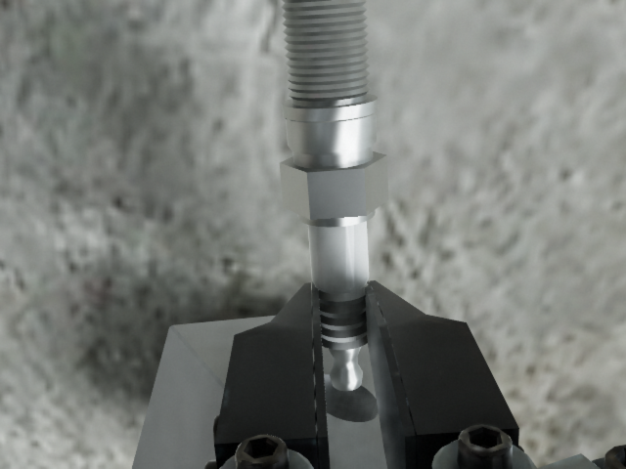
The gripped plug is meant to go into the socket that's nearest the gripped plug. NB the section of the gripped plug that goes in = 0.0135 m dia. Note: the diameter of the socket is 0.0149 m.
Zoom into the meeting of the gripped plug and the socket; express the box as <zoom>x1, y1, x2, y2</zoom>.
<zoom>246, 89, 626, 469</zoom>
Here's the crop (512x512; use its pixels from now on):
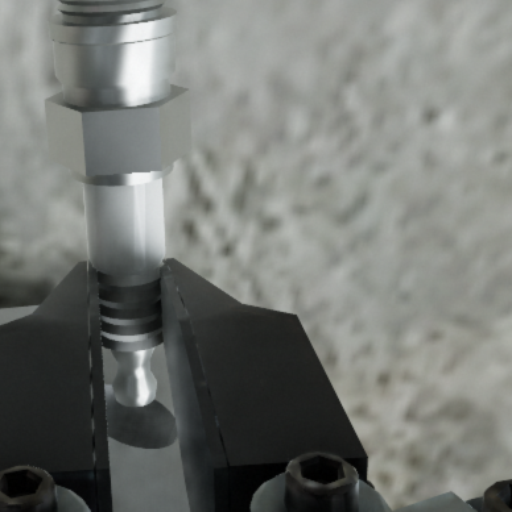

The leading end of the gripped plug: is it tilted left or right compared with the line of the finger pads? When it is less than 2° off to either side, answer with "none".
none

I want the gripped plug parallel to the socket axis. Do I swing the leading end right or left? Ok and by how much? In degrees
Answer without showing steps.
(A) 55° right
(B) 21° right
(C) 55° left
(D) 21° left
D
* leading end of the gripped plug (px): [135, 396]
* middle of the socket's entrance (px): [130, 415]
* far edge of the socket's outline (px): [139, 391]
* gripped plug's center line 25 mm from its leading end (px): [125, 233]
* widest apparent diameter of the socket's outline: 105 px
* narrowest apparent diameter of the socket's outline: 54 px
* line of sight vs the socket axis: 59°
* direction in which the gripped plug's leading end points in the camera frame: [0.07, 0.94, 0.33]
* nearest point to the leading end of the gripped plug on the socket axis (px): [137, 394]
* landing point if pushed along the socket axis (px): [127, 417]
